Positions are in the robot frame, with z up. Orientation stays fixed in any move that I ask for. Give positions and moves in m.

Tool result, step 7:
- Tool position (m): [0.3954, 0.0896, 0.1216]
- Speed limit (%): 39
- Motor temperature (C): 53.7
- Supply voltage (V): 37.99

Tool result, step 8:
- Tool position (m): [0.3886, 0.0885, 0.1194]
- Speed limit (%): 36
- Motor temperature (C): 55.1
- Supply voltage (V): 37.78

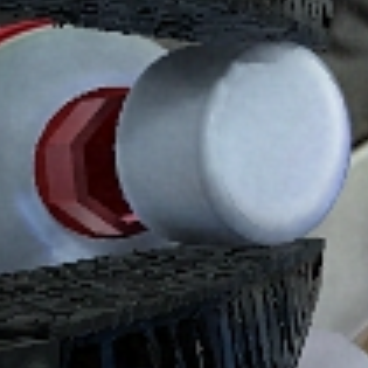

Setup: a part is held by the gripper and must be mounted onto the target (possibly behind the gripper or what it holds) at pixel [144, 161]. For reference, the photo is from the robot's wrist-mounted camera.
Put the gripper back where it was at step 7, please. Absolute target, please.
[0.3954, 0.0896, 0.1216]

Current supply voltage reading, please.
37.78 V
